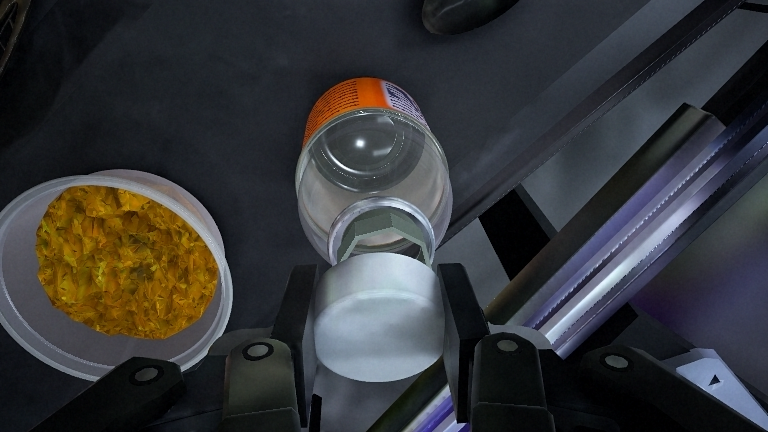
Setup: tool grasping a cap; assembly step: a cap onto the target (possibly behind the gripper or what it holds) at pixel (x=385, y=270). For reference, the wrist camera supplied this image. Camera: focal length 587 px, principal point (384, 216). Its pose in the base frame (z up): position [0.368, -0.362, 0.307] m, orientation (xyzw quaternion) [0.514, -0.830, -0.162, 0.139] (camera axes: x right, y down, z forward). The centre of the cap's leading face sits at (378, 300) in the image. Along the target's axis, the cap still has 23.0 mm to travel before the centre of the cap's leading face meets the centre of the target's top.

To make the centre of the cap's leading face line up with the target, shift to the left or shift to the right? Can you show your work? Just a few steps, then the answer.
Leading end at (378, 300), target at (385, 270)
Gap along the axis ≈ 23.0 mm
Pushed straight on, it lands at (373, 258)
Its miss has a component of 10.3 px to the left
Scale that way ≈ 3.36 px/mm
Offset = 10.3 / 3.36 = 3.1 mm
Final answer: right
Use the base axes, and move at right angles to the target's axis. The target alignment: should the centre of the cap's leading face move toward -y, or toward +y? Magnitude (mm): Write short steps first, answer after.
Move to the right ≈ 3.1 mm, along [-0.34, -0.94, 0.00]
Move away from the viewer ≈ 4.6 mm, along [-0.94, 0.34, 0.00]
y: 3.1 × -0.94 + 4.6 × 0.34 = -1.3 mm
Final answer: -y, 1.3 mm
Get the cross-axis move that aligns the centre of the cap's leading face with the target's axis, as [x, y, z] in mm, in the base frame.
[-5.3, -1.3, 0.0]
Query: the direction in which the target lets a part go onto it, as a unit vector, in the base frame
[0.00, 0.00, -1.00]
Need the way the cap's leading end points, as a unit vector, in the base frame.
[0.23, -0.12, -0.97]
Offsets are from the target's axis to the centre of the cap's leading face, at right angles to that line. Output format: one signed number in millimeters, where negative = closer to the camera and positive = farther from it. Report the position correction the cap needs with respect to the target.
4.6
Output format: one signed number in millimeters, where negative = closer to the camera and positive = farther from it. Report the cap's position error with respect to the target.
-4.6
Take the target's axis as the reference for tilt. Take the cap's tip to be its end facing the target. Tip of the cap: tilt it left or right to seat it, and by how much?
Left by 2°
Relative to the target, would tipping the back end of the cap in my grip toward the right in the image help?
Yes
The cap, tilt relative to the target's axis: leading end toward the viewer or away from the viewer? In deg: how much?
toward, 15°
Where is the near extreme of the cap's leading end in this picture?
(371, 252)
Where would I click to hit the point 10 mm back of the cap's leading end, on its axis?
(380, 330)
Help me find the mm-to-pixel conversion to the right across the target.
3.3
